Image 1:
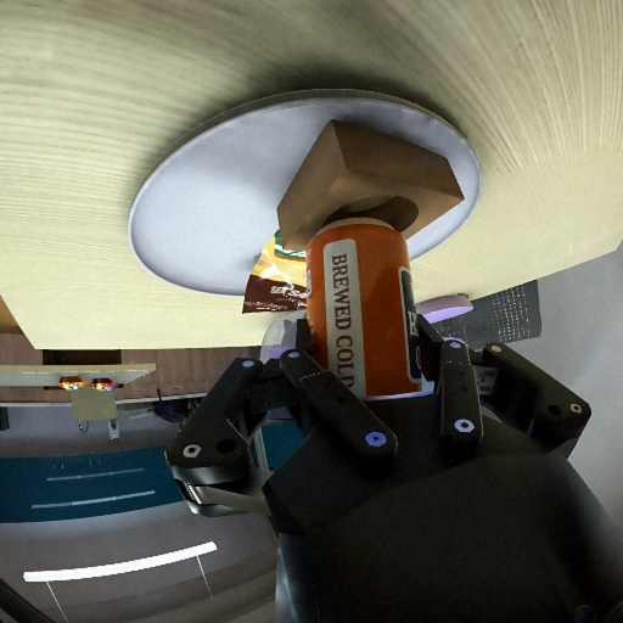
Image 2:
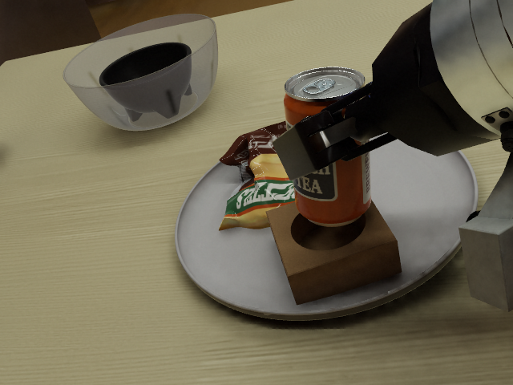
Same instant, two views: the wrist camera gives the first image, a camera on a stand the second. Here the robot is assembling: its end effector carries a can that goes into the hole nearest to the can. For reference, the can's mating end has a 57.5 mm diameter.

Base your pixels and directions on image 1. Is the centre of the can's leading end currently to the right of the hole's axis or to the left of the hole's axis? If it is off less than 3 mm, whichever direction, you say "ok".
left

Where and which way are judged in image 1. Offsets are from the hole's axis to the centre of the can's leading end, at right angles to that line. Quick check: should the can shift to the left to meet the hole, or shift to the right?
It should shift to the right.

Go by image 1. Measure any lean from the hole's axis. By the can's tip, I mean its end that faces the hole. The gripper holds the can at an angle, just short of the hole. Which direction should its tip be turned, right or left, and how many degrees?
Left, 7 degrees

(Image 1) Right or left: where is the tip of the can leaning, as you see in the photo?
right

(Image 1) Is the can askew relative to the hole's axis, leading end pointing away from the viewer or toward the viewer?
away

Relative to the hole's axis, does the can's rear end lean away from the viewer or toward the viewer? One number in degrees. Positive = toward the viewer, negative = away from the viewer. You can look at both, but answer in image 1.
3
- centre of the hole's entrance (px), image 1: (370, 223)
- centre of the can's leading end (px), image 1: (355, 237)
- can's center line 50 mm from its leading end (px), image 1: (362, 322)
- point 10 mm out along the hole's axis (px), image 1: (374, 238)
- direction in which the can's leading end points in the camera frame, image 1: [-0.03, -0.97, 0.24]
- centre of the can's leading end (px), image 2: (333, 209)
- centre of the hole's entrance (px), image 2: (327, 224)
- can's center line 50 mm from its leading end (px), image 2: (329, 153)
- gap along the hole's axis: 6.2 mm
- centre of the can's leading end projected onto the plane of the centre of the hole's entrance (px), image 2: (335, 215)
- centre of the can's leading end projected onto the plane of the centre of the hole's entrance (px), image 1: (352, 228)

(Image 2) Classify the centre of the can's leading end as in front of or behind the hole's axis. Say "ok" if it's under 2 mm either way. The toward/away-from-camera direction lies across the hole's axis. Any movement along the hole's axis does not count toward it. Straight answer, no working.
behind

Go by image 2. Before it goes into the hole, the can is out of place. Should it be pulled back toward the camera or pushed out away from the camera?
Pulled back

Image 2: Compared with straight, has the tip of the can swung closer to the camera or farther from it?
closer
